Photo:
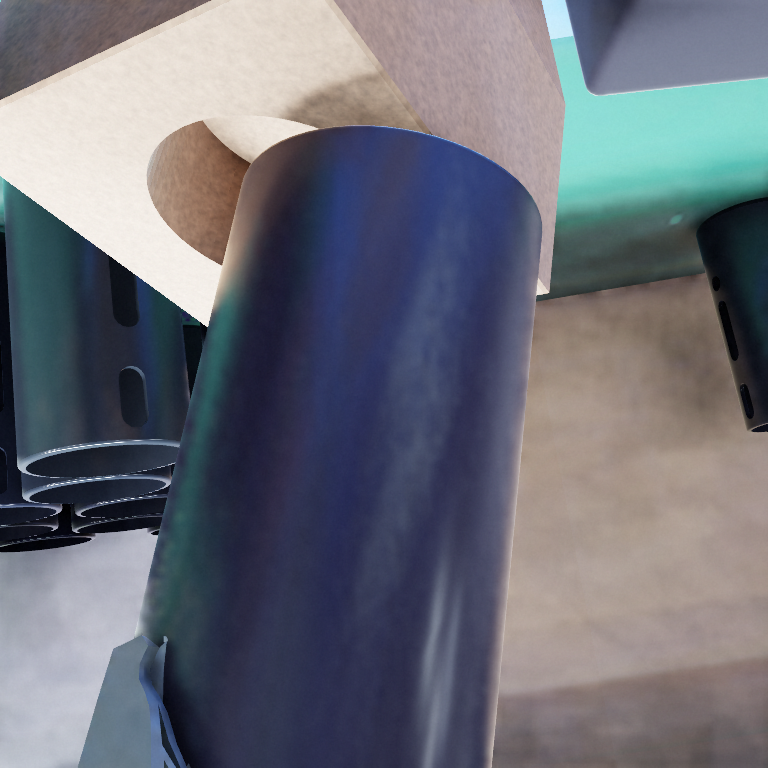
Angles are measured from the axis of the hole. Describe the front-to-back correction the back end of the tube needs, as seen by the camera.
Leaning toward the camera
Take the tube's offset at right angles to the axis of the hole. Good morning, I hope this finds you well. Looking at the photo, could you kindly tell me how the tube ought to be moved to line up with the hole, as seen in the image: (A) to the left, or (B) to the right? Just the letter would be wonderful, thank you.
A
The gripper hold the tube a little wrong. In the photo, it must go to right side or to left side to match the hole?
Left side
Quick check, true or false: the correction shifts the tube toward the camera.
False
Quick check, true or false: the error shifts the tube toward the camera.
True
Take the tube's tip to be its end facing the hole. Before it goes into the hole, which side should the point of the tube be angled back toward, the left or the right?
It should be angled back toward the right.
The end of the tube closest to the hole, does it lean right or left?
It leans left.
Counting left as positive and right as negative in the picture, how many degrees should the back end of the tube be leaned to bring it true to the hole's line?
2°
